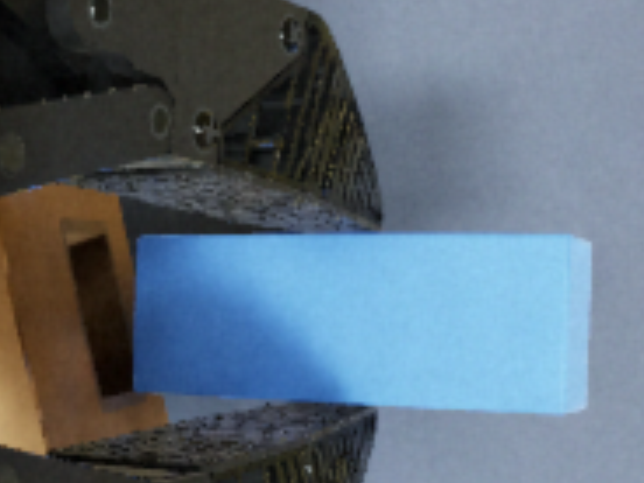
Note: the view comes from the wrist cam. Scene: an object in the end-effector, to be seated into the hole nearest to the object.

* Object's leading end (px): (154, 314)
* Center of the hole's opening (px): (103, 313)
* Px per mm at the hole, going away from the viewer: 2.5
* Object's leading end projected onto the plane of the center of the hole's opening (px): (127, 323)
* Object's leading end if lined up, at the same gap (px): (131, 304)

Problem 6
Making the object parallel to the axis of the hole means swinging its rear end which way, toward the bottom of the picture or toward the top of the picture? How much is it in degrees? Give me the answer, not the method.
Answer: 13° up

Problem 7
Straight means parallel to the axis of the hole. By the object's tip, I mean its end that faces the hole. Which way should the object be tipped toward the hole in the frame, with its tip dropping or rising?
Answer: dropping

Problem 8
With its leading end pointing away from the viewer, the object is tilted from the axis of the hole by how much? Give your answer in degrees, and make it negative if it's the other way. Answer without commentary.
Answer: +12

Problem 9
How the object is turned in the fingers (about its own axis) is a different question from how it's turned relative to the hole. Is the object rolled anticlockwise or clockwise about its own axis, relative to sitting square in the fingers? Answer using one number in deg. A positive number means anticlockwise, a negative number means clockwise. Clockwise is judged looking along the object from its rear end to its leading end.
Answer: -1

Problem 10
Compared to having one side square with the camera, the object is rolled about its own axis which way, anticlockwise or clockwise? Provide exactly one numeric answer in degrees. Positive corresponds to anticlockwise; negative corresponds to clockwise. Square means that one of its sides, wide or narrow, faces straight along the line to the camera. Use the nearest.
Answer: 0

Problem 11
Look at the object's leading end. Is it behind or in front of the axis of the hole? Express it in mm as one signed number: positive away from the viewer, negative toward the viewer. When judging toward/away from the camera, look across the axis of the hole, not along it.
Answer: +9

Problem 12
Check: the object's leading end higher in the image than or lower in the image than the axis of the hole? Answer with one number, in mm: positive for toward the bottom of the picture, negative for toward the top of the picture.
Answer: +3

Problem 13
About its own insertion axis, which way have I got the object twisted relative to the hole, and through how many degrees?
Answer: Clockwise, through 5 degrees.

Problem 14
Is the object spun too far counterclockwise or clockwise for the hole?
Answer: Clockwise
